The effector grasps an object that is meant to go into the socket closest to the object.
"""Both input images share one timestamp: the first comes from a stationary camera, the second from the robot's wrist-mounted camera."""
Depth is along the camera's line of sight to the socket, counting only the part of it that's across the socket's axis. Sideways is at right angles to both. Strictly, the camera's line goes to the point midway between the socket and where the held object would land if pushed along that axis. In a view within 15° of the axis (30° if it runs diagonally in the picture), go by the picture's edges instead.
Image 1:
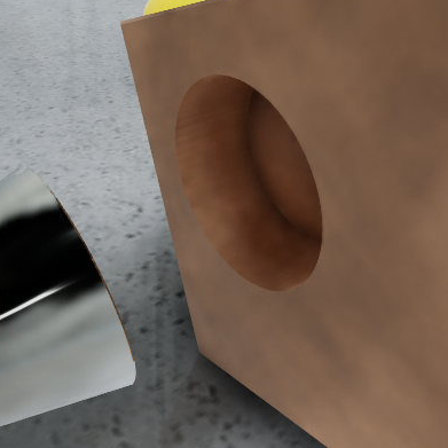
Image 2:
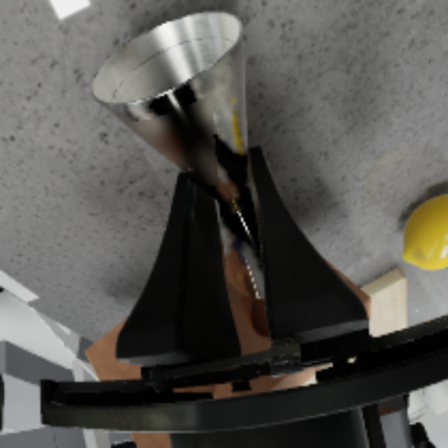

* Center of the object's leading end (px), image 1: (72, 275)
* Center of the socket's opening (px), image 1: (237, 186)
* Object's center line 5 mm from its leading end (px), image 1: (45, 289)
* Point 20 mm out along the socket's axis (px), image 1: (147, 225)
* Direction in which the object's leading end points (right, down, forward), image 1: [0.79, -0.40, 0.47]
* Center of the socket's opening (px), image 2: (279, 300)
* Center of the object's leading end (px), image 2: (268, 259)
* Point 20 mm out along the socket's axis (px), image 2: (271, 286)
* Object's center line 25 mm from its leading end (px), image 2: (252, 231)
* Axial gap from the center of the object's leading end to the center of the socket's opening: 0.0329 m
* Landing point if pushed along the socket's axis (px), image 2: (281, 285)
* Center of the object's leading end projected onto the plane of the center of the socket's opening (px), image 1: (223, 208)

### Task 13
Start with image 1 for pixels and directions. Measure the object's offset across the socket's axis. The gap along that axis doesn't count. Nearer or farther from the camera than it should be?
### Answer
farther

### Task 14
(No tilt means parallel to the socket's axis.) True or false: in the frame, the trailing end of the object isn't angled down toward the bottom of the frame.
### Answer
False

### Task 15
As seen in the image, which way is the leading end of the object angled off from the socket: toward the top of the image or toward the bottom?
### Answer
top

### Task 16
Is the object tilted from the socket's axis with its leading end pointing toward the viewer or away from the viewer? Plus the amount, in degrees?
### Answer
3° toward

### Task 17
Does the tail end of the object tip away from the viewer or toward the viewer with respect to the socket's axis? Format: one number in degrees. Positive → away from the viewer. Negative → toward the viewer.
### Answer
+3

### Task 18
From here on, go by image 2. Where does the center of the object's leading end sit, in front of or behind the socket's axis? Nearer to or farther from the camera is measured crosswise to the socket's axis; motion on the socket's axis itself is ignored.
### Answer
Behind

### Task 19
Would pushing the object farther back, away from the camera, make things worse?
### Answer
Yes
